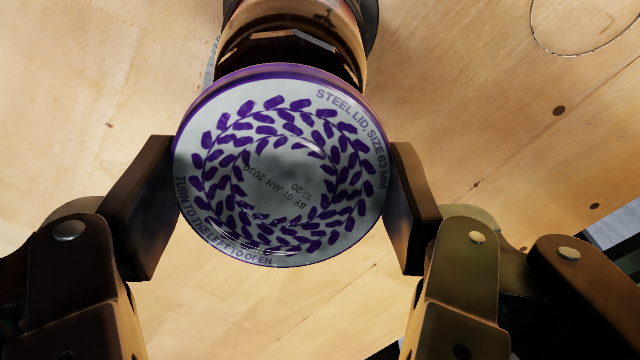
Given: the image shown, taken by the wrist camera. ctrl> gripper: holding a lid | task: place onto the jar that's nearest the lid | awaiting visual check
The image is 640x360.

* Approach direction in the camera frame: [0.00, -0.62, 0.78]
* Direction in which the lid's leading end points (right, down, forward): [-0.07, -0.50, 0.86]
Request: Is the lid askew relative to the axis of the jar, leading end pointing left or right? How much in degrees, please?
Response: Left, 2 deg
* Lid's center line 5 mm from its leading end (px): (284, 179)
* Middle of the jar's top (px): (285, 112)
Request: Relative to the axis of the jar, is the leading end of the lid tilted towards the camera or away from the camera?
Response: Away
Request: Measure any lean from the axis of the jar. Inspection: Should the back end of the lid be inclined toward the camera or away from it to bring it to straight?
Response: The back end should be inclined 9° away from the camera.
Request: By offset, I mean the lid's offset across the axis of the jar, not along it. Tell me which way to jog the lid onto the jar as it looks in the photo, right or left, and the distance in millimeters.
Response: Left, 3 millimeters
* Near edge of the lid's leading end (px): (300, 63)
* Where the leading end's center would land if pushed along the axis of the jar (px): (292, 115)
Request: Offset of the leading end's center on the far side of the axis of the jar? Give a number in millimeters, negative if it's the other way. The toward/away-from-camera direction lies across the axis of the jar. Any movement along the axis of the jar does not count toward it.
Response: 1
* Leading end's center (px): (284, 171)
